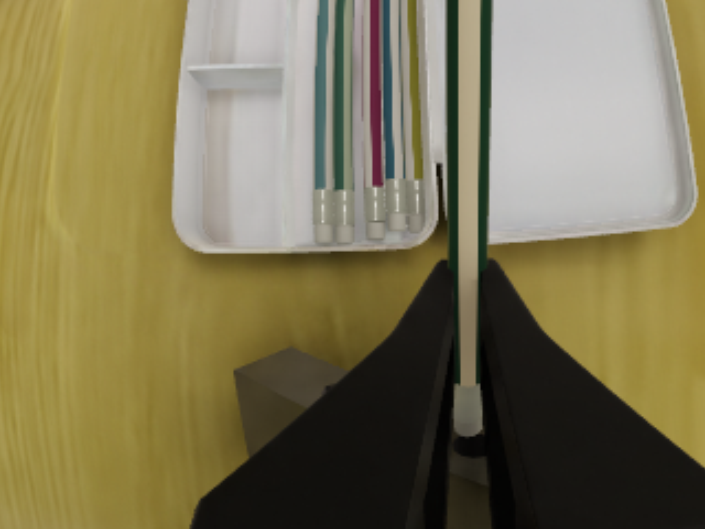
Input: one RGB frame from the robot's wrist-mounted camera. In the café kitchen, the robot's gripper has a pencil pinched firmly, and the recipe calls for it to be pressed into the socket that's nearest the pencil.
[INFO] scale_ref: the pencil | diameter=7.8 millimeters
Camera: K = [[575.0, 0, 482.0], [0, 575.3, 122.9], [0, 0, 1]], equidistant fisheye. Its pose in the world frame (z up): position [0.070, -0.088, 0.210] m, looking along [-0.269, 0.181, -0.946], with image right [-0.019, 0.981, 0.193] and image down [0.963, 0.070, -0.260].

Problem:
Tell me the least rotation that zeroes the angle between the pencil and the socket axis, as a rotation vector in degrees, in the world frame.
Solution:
[0, -16, -3]
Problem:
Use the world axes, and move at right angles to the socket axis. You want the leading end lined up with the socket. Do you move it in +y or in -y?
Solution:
+y
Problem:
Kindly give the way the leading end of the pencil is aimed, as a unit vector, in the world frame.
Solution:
[0.81, 0.11, -0.57]
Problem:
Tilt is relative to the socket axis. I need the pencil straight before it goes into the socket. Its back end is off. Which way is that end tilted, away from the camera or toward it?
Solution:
Toward the camera.
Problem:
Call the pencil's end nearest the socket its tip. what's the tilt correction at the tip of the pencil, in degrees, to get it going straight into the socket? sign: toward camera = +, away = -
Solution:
+16°
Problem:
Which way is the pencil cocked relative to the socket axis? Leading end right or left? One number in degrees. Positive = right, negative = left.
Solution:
0
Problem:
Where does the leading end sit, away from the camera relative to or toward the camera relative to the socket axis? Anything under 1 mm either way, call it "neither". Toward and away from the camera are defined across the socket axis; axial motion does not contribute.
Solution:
away
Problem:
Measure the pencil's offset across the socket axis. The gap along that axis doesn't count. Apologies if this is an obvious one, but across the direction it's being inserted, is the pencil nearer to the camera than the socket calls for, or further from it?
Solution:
further
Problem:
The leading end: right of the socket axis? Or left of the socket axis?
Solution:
left
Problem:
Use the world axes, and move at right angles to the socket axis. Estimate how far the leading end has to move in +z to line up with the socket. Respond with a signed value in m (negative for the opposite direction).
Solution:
0.0028
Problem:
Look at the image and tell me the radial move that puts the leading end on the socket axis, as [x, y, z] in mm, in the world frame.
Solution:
[0.9, 1.1, 2.8]
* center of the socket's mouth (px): (474, 445)
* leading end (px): (467, 428)
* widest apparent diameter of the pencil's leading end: 28 px
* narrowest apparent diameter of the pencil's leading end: 20 px
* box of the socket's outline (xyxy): [452, 433, 496, 457]
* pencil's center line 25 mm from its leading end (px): (467, 353)
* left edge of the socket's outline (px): (452, 445)
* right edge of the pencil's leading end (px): (481, 428)
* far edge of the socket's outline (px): (474, 433)
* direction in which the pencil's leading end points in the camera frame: [-0.01, 0.94, 0.34]
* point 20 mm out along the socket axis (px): (474, 373)
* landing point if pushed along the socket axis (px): (467, 438)
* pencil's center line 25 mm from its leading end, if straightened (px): (467, 335)
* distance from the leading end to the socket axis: 0.0031 m
